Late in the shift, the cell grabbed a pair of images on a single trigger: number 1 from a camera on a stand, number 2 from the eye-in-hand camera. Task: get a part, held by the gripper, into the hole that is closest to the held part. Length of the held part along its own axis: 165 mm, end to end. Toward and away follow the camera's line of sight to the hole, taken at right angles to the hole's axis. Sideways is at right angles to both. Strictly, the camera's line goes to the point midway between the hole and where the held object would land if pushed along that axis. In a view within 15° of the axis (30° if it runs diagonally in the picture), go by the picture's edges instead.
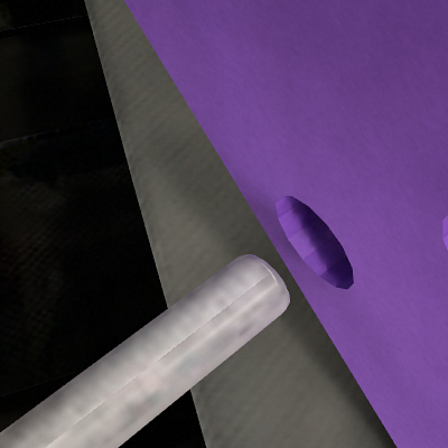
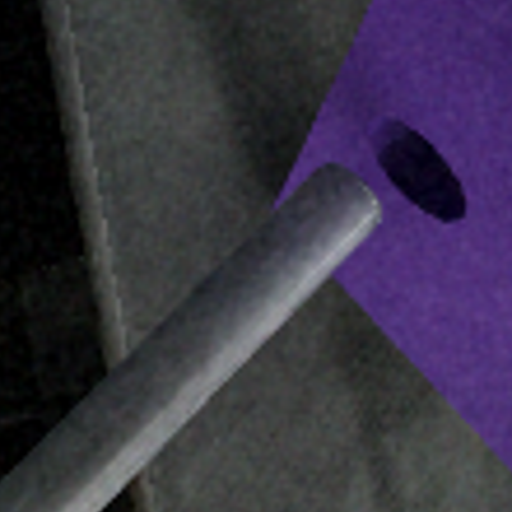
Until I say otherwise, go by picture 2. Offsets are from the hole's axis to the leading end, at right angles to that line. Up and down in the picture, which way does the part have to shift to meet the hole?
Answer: Down
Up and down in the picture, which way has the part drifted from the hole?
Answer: Up
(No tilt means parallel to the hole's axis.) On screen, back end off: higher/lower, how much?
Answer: Lower, 5°
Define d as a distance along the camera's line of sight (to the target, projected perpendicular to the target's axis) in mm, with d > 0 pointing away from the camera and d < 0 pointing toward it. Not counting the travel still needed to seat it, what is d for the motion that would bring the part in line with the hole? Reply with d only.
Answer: -1.7
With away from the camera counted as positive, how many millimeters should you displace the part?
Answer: -1.7 mm
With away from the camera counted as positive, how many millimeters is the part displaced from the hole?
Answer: 1.7 mm
